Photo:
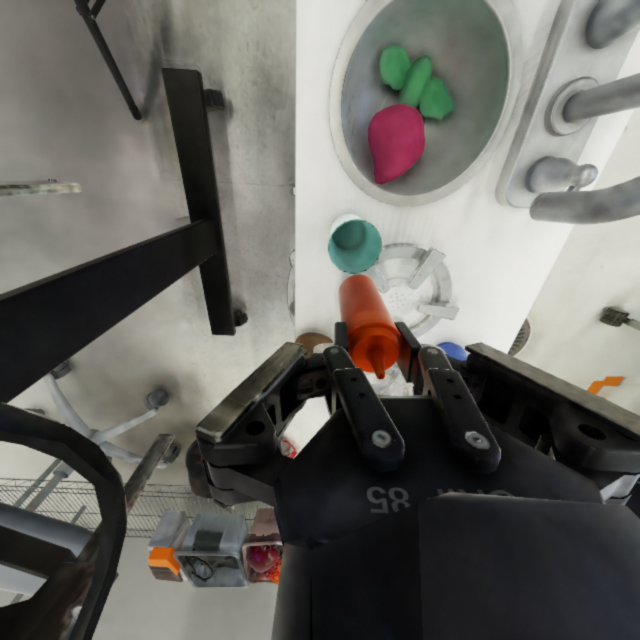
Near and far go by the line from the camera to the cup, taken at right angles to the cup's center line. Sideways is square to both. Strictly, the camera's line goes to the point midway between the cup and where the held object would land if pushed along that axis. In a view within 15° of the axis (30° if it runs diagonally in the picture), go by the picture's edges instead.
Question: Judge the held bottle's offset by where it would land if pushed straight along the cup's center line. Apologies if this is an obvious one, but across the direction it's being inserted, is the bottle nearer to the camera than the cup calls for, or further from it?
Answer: further
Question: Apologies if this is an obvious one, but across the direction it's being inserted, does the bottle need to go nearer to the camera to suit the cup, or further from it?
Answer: nearer
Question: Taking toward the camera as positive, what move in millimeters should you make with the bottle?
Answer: 32.8 mm
